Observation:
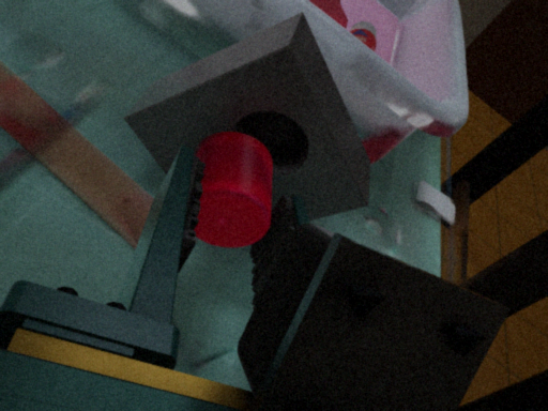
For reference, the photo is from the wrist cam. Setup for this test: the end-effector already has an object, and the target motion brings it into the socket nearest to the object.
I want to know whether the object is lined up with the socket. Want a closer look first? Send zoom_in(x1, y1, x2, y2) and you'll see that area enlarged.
zoom_in(160, 30, 390, 260)
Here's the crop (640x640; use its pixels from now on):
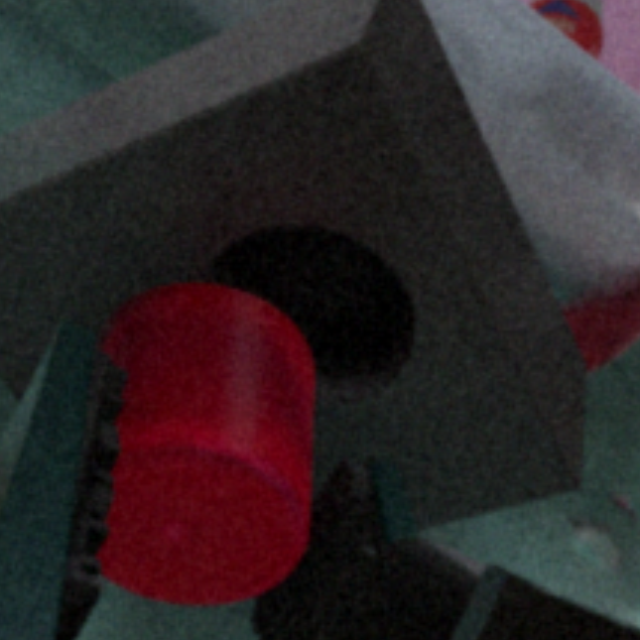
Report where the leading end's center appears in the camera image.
[205, 367]
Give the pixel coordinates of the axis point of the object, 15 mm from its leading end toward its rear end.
[192, 449]
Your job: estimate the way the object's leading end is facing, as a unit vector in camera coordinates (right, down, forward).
[0.05, -0.73, 0.68]
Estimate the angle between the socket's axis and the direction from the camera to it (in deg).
35
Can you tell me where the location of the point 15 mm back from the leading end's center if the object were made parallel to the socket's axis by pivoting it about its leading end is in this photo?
[174, 438]
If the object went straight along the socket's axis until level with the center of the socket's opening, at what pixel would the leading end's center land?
[233, 302]
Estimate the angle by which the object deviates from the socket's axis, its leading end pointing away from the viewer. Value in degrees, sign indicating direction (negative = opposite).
-3
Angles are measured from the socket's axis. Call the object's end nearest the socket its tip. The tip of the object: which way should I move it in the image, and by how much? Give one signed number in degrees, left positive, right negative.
-9°
